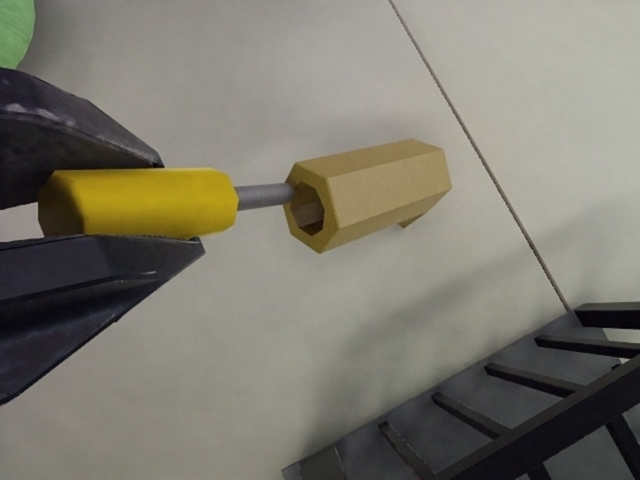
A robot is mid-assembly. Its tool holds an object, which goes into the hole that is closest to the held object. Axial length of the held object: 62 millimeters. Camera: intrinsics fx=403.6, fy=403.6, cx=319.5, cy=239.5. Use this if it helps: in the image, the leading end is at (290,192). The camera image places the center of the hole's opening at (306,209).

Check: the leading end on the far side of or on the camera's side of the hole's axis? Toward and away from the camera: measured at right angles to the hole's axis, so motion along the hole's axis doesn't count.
Far side

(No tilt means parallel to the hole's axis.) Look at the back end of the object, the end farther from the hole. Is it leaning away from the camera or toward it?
Toward it

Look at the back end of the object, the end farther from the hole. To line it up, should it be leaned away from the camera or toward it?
Away

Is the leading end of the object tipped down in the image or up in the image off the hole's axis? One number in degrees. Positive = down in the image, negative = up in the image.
4

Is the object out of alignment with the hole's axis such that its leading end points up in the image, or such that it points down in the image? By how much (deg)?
Down, 4°

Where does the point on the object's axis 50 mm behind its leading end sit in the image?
(127,211)

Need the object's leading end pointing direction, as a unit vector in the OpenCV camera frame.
[0.53, -0.16, 0.83]

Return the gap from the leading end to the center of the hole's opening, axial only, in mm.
2.7 mm

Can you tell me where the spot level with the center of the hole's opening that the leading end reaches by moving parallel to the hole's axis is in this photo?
(297,190)
